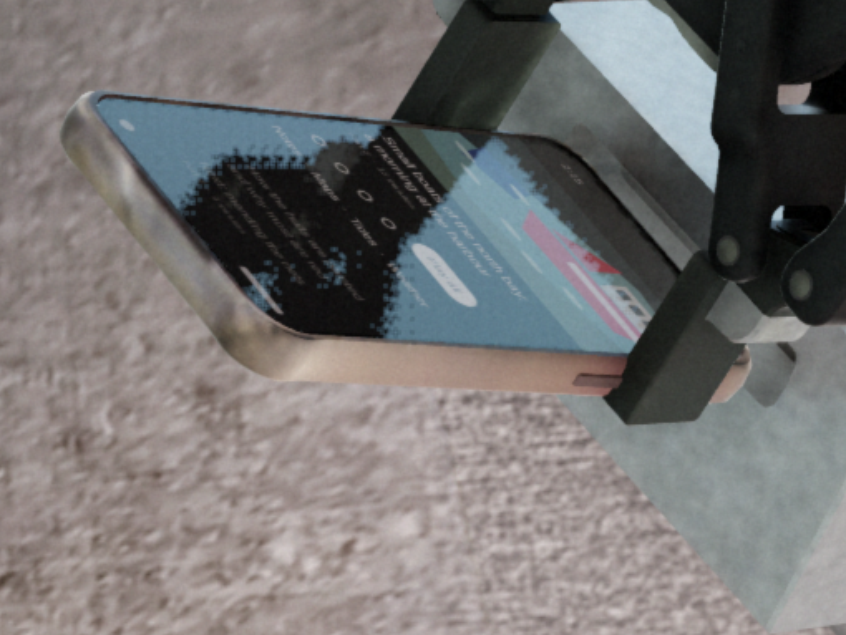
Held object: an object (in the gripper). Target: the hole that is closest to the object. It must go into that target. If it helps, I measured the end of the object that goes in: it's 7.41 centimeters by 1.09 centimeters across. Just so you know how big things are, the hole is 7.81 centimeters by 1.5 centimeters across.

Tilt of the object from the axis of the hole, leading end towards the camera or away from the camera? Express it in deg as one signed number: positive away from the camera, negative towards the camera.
7.3
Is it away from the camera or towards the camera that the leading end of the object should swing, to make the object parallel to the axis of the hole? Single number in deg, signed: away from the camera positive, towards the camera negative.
-7.3
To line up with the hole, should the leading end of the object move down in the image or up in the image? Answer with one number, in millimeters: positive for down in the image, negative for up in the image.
-0.7
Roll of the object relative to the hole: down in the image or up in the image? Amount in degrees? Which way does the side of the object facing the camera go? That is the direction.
down, 2.5°
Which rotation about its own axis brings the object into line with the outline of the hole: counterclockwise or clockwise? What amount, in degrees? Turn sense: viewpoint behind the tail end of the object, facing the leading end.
counterclockwise, 2.5°
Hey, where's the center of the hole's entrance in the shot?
x=672, y=264
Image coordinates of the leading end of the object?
x=657, y=269
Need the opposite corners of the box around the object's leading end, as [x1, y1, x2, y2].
[558, 151, 758, 388]
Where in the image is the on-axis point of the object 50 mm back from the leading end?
x=496, y=256
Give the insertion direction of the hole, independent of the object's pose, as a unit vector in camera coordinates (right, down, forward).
[0.71, -0.05, 0.71]
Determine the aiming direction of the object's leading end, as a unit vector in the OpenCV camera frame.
[0.62, 0.06, 0.78]
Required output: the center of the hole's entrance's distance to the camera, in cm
133.5 cm
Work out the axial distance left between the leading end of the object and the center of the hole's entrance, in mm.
4.1 mm
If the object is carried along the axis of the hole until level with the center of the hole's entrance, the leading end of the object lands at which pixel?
x=671, y=267
